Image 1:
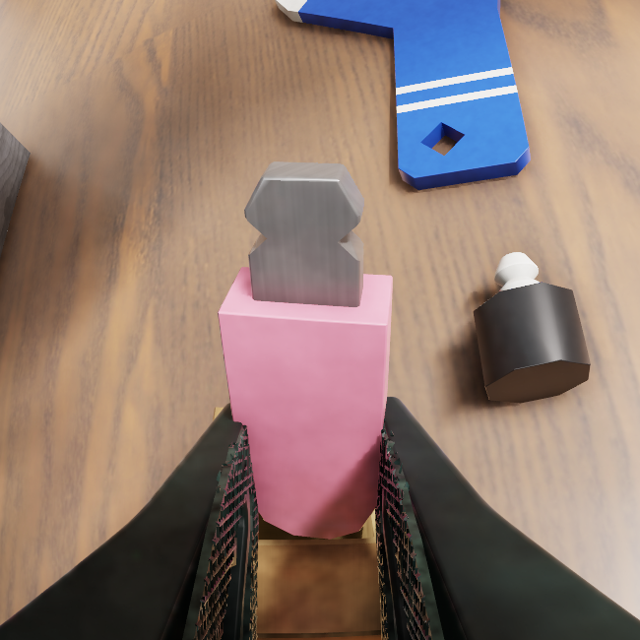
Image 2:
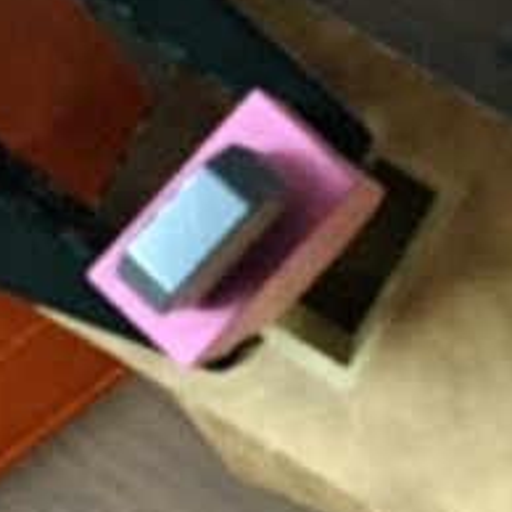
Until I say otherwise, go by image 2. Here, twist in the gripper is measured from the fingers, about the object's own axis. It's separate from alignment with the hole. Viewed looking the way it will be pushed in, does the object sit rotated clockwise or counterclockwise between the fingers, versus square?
clockwise
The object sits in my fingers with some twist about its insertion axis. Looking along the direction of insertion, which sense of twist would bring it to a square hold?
Counterclockwise
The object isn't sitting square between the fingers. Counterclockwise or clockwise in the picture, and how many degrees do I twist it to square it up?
Counterclockwise, 10°
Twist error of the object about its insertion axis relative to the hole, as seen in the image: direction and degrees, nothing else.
clockwise 12°
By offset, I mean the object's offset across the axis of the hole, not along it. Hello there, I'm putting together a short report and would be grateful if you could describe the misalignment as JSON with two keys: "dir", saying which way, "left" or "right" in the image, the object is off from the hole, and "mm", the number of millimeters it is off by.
{"dir": "left", "mm": 6.2}
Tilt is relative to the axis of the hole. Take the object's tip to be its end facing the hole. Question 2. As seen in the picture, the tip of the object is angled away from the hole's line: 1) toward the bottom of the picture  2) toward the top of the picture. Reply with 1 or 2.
1
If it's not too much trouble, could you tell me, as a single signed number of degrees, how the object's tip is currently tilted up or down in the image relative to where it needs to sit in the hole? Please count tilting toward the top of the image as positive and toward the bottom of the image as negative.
-6°
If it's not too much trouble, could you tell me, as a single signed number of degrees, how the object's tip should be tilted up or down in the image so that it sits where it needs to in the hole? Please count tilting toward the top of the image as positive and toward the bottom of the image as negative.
+6°
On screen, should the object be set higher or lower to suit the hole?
lower
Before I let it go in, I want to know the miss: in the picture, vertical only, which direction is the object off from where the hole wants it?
Up
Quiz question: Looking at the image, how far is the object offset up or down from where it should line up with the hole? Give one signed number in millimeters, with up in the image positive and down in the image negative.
+3.4 mm
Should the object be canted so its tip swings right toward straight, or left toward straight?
Left
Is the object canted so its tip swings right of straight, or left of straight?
Right
